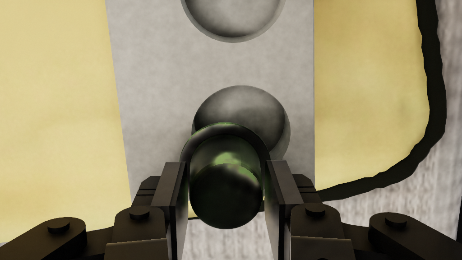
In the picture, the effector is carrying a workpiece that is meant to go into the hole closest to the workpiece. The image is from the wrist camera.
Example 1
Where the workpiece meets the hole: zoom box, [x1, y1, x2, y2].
[100, 0, 360, 260]
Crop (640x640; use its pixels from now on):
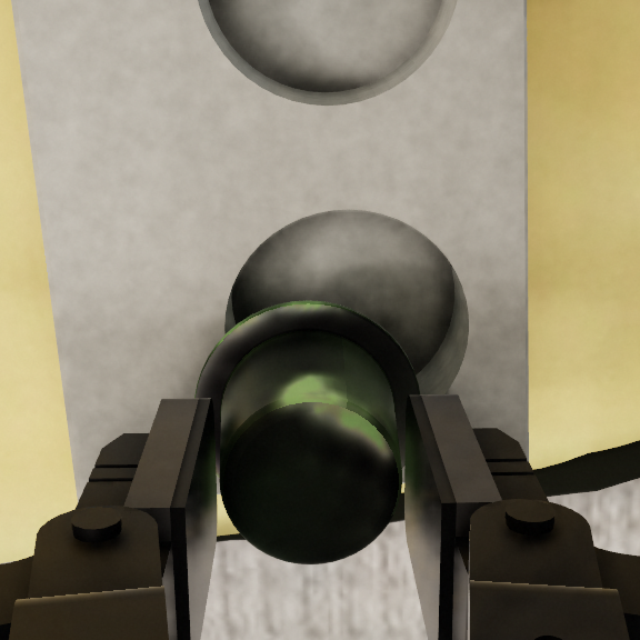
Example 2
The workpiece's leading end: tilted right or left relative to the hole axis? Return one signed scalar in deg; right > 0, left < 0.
-1
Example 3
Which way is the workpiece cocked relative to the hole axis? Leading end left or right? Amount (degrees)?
1 degree left
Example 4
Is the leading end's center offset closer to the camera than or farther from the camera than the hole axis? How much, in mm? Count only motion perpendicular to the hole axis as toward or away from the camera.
11.9 mm farther
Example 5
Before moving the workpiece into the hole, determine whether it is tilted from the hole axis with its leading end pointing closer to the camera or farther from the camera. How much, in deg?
1 degree farther
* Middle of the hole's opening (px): (347, 329)
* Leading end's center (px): (307, 408)
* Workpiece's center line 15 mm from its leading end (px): (309, 446)
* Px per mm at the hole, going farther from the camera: 6.4
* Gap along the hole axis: 1.1 mm
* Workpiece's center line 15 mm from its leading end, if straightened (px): (308, 448)
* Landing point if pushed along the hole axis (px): (307, 406)
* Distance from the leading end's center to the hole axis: 13.6 mm
